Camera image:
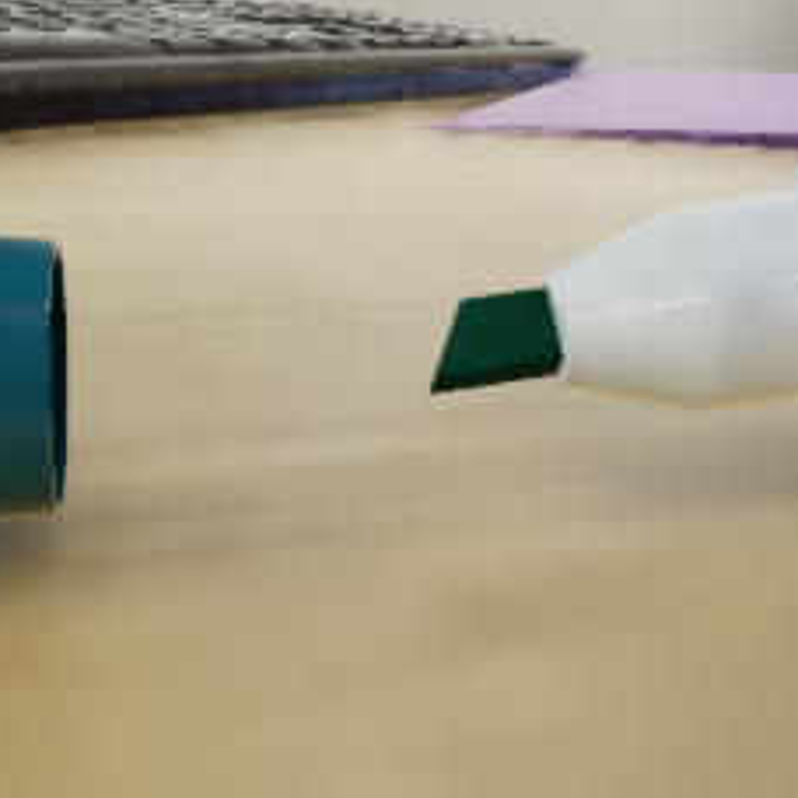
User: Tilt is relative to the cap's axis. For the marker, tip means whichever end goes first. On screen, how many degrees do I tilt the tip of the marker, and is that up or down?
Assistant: 7.0°, up
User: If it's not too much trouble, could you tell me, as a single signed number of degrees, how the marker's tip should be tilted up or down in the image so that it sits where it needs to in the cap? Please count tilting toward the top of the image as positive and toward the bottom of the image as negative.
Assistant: +7.0°
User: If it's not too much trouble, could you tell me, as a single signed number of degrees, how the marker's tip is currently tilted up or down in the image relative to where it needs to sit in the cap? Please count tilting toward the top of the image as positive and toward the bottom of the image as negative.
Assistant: -7.0°
